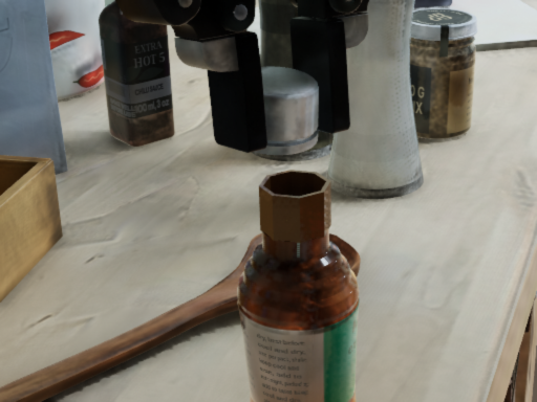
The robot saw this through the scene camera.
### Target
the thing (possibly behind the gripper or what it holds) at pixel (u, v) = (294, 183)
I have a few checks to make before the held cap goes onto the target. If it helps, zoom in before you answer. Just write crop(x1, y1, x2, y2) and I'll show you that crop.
crop(160, 50, 360, 250)
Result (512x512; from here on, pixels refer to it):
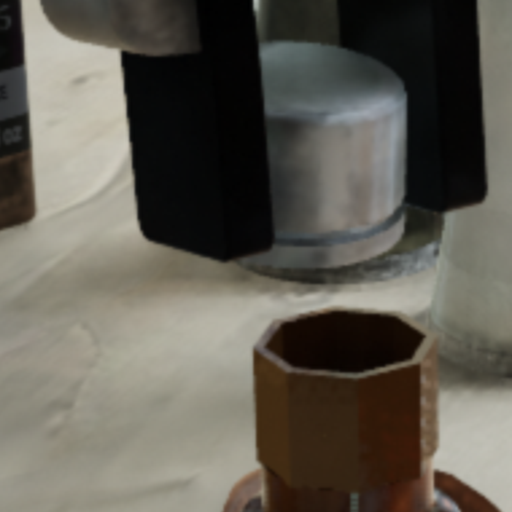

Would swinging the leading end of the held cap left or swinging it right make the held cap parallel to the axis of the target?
right

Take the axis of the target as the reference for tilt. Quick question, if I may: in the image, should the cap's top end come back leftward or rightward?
It should come back 5° leftward.

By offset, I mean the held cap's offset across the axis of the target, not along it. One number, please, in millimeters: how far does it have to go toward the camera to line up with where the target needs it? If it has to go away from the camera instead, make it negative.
+3.7 mm

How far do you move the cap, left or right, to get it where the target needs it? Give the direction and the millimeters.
6.7 mm right

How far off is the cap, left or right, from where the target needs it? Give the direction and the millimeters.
6.7 mm left

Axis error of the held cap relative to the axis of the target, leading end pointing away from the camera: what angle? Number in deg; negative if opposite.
4

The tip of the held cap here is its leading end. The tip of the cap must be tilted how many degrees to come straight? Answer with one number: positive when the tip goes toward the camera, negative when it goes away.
+4°
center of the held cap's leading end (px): (290, 220)
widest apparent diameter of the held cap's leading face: 227 px
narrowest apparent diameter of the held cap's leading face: 94 px
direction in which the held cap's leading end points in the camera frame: [-0.06, 0.88, 0.47]
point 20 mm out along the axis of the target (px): (341, 198)
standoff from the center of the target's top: 15.7 mm
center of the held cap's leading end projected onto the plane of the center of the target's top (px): (294, 331)
